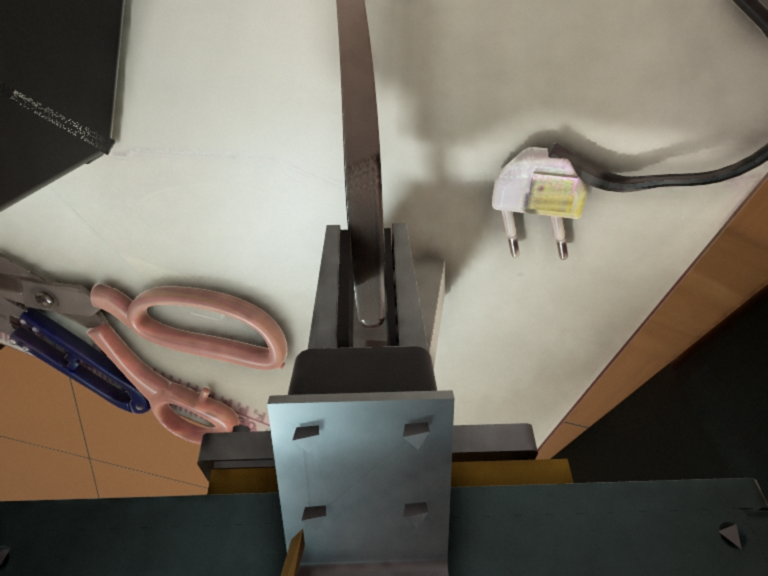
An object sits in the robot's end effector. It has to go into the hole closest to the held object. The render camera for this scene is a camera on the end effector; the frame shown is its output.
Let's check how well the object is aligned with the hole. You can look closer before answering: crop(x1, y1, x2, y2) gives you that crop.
crop(310, 240, 430, 360)
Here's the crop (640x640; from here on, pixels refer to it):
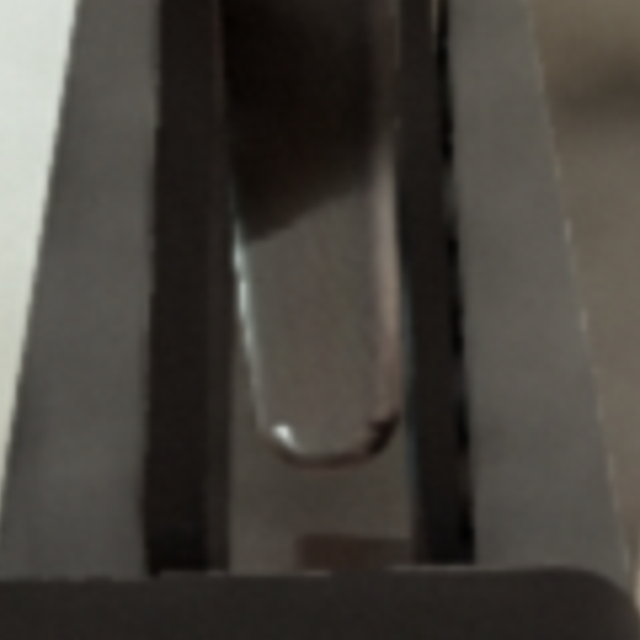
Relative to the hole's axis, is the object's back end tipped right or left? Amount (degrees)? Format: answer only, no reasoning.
0°
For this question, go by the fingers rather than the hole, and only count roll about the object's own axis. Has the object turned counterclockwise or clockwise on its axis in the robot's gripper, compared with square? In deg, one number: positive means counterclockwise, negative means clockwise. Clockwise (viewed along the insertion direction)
1
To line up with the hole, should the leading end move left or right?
right
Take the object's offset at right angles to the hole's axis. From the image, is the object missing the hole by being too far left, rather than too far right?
Yes
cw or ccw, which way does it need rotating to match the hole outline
cw
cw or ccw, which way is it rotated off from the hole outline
ccw
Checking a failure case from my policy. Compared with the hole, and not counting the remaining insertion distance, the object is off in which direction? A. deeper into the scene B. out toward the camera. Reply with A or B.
A
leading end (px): (331, 474)
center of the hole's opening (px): (382, 560)
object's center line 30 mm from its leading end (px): (299, 64)
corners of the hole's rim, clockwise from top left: (295, 532), (483, 544), (473, 589), (281, 576)
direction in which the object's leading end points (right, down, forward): [0.05, 0.85, 0.52]
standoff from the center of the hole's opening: 2.5 mm
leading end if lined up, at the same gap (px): (380, 528)
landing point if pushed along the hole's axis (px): (333, 505)
